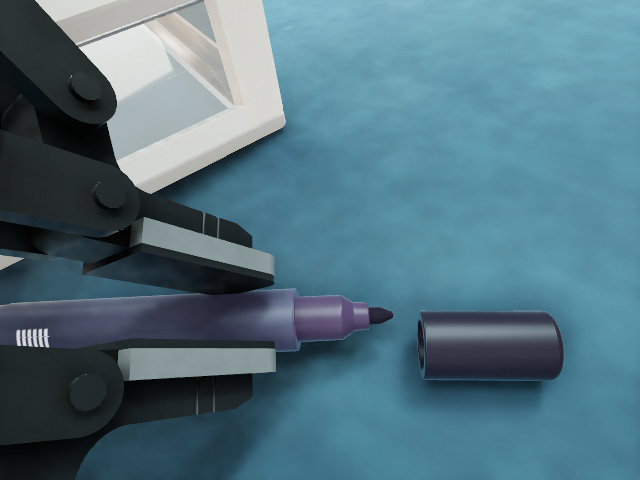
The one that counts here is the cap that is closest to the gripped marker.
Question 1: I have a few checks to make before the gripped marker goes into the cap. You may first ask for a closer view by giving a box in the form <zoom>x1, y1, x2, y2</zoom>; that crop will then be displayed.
<zoom>300, 230, 460, 390</zoom>
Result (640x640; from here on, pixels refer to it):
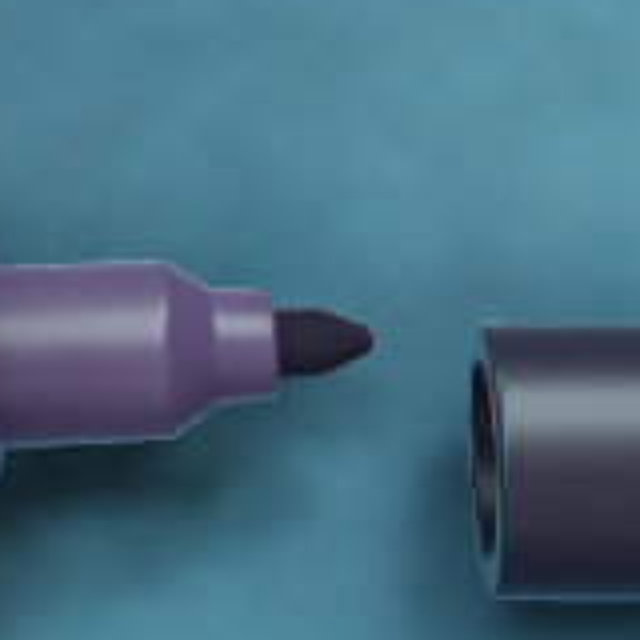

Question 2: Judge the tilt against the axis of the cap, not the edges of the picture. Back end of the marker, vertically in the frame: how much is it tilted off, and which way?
3°, down

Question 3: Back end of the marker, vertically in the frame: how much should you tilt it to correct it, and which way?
3°, up

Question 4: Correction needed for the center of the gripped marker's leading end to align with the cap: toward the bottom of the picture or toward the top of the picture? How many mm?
down, 7.7 mm

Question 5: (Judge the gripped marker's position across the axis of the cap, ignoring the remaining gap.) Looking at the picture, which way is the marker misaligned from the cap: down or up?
Up

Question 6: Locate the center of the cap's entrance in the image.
(483, 458)

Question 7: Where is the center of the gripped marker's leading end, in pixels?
(372, 338)

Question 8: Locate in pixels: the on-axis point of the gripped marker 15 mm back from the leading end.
(147, 349)

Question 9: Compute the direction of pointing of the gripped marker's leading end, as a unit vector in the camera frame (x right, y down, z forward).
[1.00, -0.06, -0.06]

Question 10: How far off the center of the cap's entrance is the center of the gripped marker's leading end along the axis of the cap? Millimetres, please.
6.9 mm

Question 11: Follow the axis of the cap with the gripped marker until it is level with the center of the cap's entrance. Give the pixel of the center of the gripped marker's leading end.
(478, 338)
